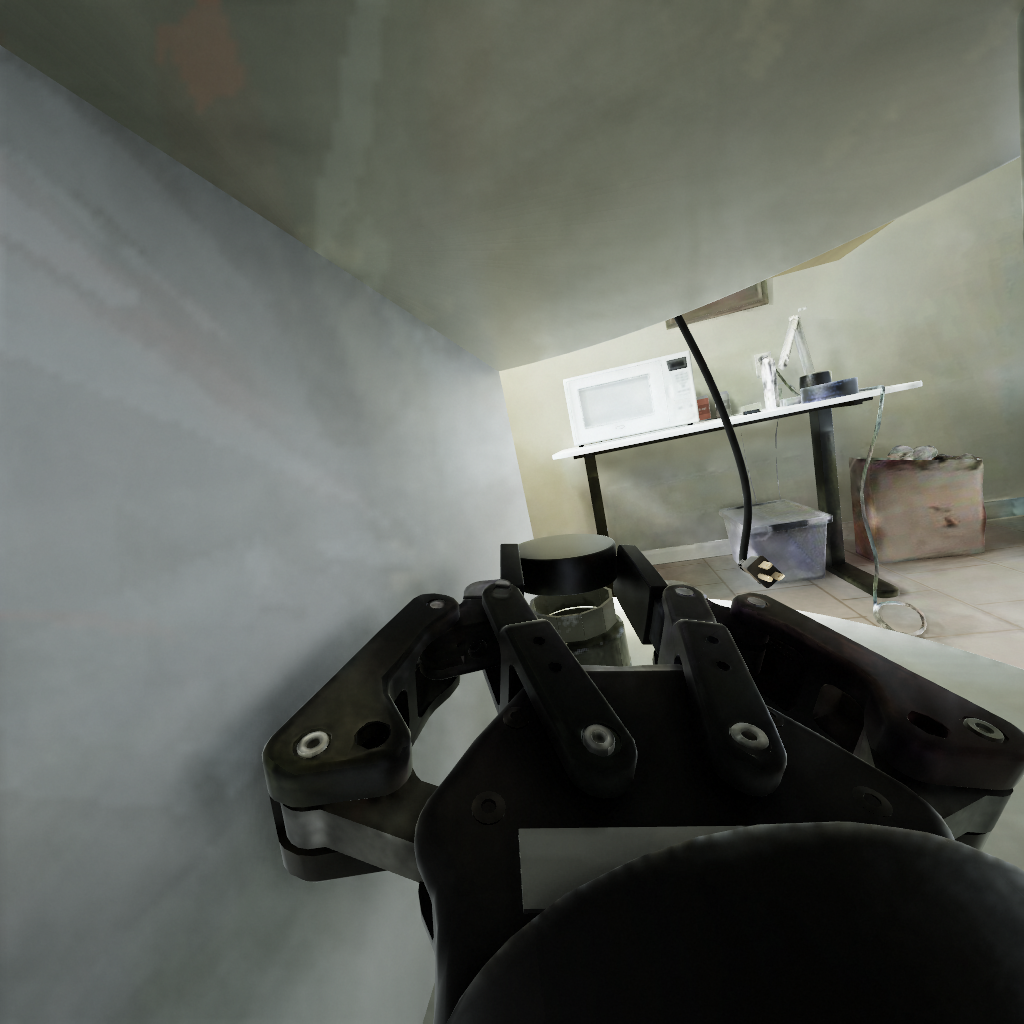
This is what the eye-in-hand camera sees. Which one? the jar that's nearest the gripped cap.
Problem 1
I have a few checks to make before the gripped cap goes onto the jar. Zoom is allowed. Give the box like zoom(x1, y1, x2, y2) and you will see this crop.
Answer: zoom(470, 500, 660, 690)
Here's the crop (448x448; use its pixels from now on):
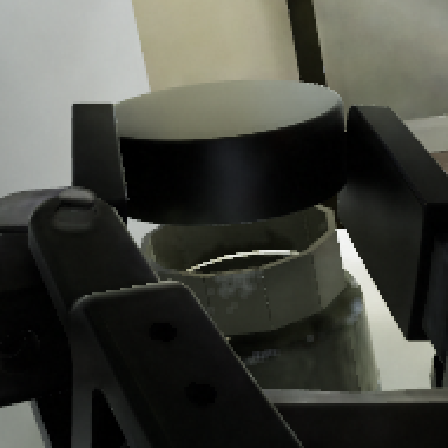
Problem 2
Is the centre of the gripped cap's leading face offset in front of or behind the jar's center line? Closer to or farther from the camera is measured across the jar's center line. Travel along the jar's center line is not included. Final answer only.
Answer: In front
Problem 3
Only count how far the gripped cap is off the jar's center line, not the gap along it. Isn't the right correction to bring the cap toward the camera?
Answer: No
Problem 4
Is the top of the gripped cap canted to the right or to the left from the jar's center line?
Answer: Right
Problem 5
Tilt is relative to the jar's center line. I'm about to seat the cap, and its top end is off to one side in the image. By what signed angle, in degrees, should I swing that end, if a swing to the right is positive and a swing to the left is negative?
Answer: -4°
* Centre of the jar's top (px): (235, 233)
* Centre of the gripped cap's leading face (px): (222, 184)
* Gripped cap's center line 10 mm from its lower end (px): (216, 130)
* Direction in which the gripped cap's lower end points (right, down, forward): [0.13, 0.98, 0.14]
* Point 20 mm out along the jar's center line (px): (216, 133)
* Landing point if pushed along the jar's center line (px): (236, 253)
